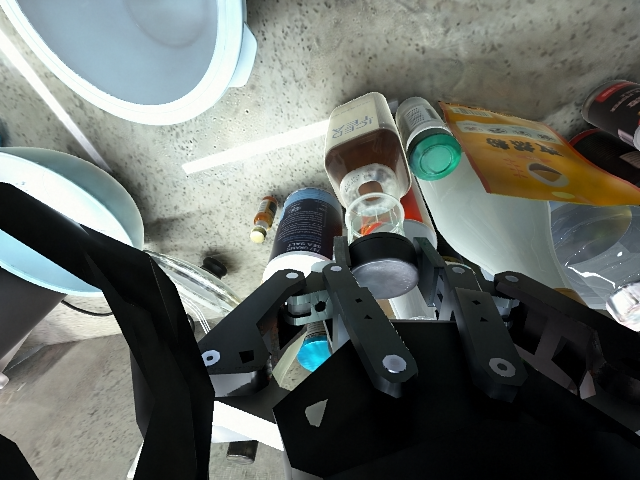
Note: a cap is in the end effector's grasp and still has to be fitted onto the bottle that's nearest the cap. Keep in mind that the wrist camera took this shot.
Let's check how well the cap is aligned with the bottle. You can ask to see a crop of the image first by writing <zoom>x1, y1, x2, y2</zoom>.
<zoom>320, 170, 450, 300</zoom>
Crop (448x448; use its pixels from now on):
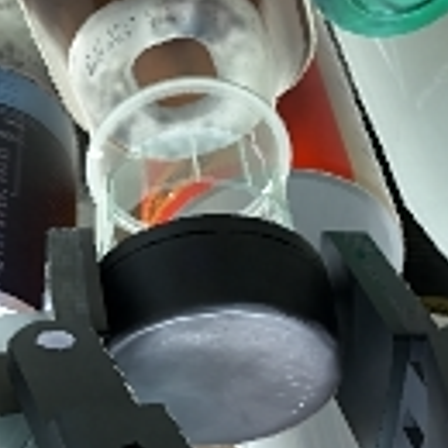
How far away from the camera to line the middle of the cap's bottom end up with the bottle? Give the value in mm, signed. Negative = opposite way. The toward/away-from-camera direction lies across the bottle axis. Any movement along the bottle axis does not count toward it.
+0.1
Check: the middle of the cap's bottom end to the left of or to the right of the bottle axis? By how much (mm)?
0.4 mm right
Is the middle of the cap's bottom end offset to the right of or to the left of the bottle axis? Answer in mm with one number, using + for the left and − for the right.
-0.4
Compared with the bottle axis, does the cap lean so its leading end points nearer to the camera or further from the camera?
nearer
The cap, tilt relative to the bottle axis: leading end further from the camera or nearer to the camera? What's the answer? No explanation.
nearer
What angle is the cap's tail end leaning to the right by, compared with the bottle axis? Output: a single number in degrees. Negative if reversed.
+1
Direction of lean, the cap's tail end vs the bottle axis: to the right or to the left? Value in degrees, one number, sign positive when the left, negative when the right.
-1
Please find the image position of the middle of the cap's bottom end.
[203, 294]
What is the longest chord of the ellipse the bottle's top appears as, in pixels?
204
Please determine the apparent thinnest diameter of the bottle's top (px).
151
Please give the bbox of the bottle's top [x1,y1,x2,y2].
[96, 175, 299, 328]
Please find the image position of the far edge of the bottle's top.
[205, 328]
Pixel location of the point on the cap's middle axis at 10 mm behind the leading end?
[210, 343]
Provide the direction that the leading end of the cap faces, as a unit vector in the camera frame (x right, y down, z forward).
[0.03, -0.73, 0.68]
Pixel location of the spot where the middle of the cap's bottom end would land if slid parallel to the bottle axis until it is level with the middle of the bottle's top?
[198, 255]
